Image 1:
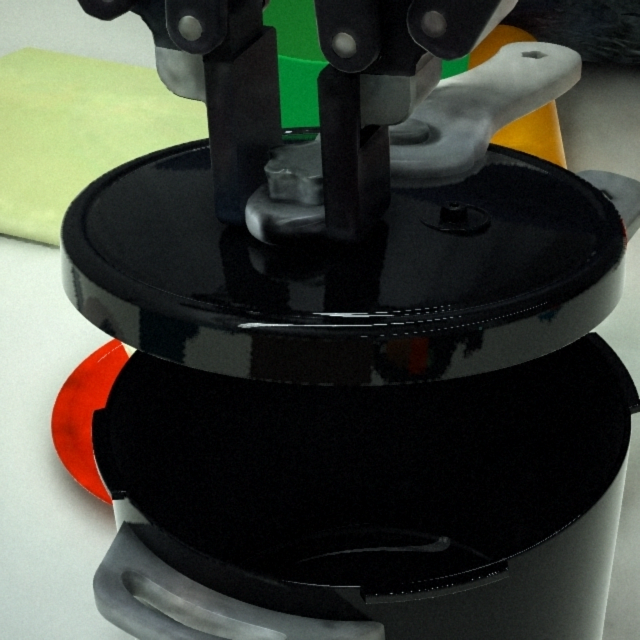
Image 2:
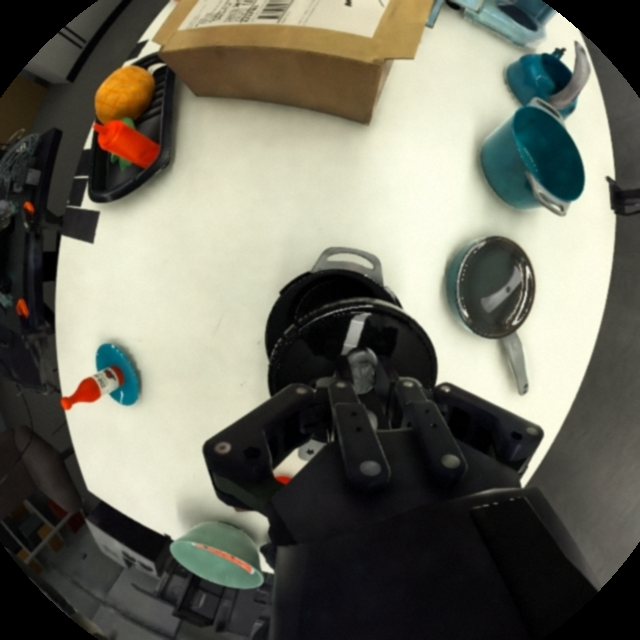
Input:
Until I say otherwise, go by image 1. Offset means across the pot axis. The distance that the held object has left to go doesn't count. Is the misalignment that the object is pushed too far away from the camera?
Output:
Yes
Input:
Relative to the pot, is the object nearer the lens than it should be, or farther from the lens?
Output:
Farther
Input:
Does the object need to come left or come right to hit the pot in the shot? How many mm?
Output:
Right, 4.5 mm
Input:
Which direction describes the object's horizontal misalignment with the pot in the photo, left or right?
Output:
Left
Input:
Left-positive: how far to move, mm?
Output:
-4.5 mm
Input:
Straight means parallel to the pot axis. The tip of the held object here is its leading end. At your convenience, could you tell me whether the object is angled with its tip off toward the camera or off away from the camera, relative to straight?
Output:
Toward
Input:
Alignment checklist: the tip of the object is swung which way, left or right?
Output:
left
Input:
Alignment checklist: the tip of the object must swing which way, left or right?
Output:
right
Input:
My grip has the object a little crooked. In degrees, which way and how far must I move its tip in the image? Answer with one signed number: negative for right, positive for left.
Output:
-2°
